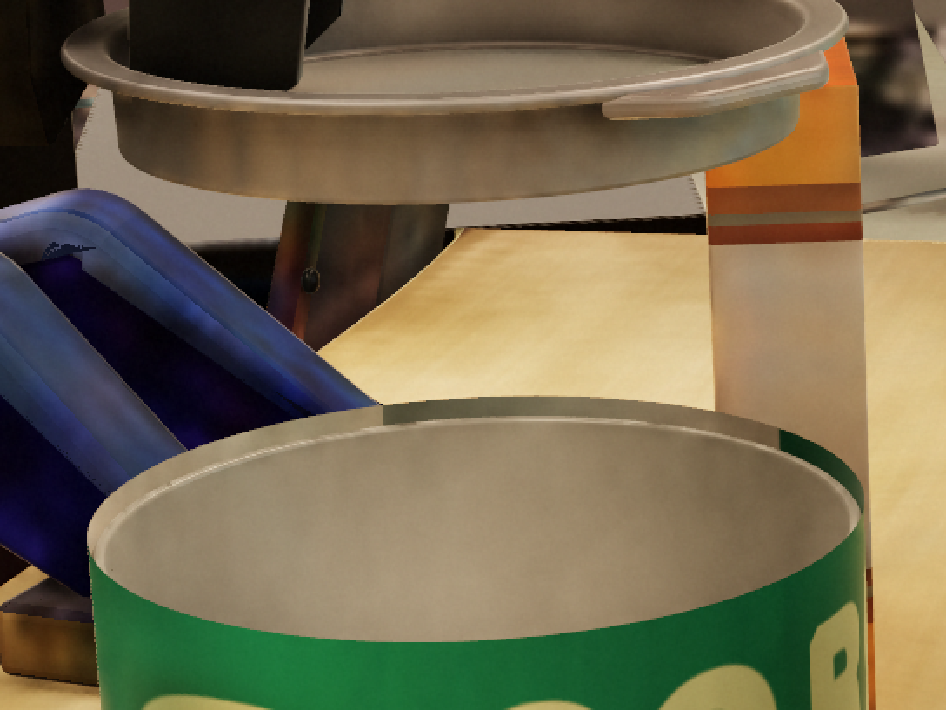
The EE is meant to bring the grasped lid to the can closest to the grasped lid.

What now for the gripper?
Shift the grasped lid 4.9 mm closer to the camera. Then slide it straight in.
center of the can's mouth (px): (478, 527)
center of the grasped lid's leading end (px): (458, 128)
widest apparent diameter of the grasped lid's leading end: 681 px
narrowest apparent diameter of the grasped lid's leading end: 138 px
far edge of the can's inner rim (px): (472, 420)
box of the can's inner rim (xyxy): [107, 420, 849, 659]
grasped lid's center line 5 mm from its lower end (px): (456, 69)
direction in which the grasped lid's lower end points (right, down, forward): [0.03, 0.97, 0.25]
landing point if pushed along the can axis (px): (477, 509)
